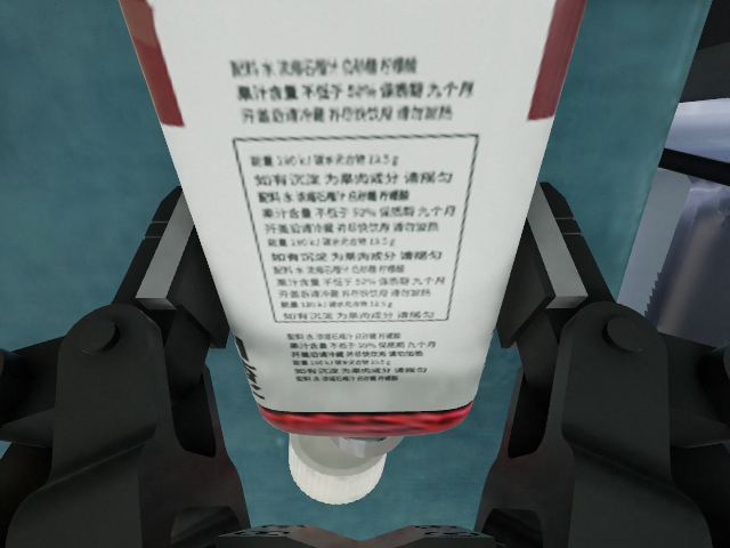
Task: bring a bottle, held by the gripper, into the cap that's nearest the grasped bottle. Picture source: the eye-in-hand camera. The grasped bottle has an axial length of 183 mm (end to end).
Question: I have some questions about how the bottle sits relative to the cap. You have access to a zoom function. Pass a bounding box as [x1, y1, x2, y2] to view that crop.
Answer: [120, 128, 540, 548]
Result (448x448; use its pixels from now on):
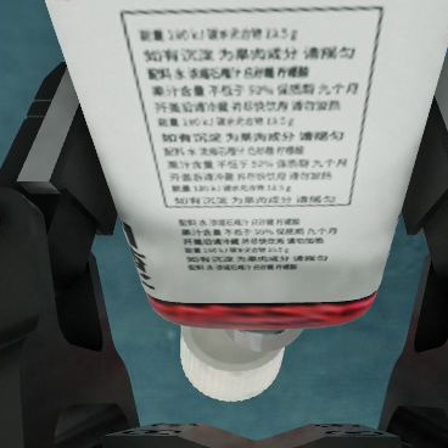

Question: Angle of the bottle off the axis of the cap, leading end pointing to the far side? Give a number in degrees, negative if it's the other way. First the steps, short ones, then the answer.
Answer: If it were straight, the bottle would be seen about 45° from end-on
It's seen about 32° from end-on
Its tail end leans 45 - 32 = 13° to the near side, so its leading end points to the far side
=> +13

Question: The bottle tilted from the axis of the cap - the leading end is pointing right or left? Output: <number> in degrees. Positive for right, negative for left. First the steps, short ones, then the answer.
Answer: Leading end at [263, 306]
50 mm back along its center line: [261, 207]
If it were straight, that would be at [283, 187]
The difference has a component of 19.3 px left
At about 3.28 px/mm, that's 19.3 / 3.28 = 5.9 mm
Its tail end leans asin(5.9 / 50) = 7° that way, so its leading end points right
=> +7

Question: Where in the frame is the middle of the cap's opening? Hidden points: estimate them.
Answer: [235, 322]

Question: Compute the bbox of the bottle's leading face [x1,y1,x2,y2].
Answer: [219, 269, 308, 351]

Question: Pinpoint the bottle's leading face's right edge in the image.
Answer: [308, 310]

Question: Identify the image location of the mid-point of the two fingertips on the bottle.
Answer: [258, 72]

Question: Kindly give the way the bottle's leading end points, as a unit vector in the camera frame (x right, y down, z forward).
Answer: [0.02, 0.82, 0.57]

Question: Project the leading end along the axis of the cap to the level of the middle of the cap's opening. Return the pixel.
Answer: [260, 325]
